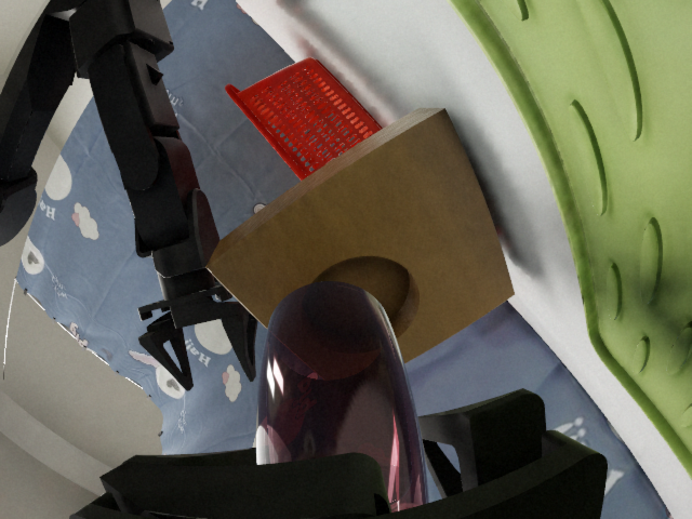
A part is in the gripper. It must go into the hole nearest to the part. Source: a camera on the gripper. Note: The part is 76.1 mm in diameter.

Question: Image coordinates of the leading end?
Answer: (329, 337)

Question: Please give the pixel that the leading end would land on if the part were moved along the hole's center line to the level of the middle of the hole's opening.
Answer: (327, 325)

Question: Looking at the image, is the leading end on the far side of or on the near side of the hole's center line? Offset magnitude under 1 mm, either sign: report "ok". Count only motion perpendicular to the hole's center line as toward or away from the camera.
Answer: Far side

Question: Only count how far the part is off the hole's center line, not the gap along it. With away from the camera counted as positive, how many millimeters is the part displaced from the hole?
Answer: 5.7 mm

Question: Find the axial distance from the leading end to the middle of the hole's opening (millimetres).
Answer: 11.8 mm

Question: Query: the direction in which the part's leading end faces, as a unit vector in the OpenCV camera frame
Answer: [-0.09, -0.32, 0.94]

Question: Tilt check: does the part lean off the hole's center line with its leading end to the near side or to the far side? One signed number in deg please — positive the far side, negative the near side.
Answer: 9

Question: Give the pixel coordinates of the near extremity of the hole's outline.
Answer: (352, 257)

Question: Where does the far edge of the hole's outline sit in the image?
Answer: (369, 351)

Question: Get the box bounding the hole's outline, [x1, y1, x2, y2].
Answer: [301, 256, 419, 353]

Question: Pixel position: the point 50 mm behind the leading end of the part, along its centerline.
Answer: (334, 393)

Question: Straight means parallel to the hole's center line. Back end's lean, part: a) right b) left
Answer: b

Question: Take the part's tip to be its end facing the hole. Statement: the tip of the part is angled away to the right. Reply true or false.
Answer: true

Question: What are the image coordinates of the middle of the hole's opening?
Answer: (362, 310)

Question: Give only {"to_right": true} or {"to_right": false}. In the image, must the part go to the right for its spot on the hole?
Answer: {"to_right": true}

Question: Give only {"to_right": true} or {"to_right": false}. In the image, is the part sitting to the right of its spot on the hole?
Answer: {"to_right": false}

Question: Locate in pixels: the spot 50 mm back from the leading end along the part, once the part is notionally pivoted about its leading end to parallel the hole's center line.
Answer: (339, 402)

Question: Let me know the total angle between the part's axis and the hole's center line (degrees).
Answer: 9°
